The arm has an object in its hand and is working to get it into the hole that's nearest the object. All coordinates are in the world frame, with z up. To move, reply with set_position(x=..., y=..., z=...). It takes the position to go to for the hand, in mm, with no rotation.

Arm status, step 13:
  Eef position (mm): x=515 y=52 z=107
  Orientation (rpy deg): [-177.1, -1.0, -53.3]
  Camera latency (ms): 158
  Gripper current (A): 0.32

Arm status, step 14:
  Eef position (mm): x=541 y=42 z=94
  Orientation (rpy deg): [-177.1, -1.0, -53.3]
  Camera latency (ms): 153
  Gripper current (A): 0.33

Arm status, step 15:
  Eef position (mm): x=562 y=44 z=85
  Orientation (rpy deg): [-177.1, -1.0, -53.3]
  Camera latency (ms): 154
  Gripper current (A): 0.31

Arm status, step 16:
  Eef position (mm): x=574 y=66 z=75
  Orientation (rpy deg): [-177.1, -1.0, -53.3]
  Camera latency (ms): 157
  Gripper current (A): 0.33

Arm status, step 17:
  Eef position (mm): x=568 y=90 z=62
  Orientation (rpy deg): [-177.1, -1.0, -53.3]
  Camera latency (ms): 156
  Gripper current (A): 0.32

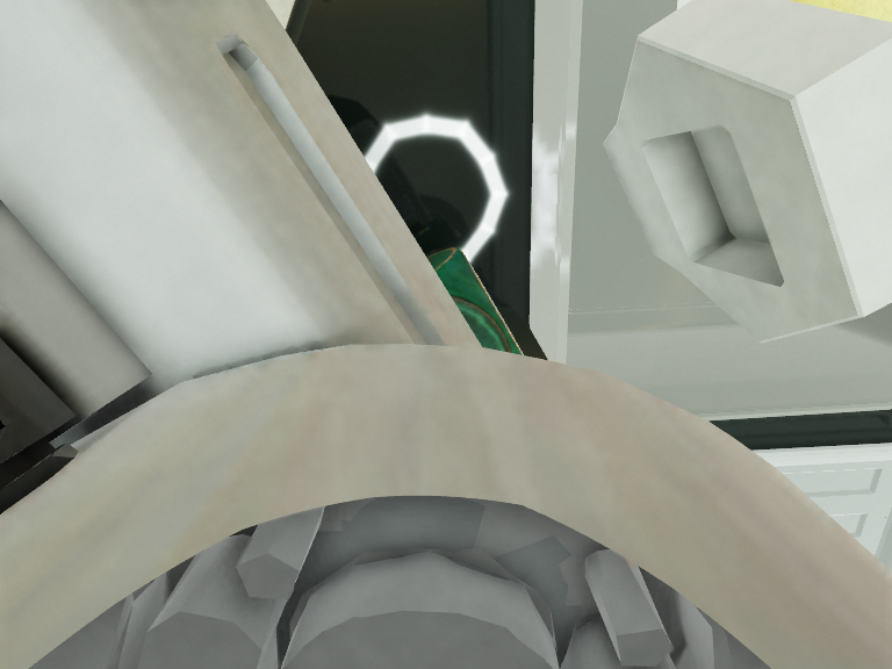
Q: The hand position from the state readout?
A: x=568 y=90 z=62
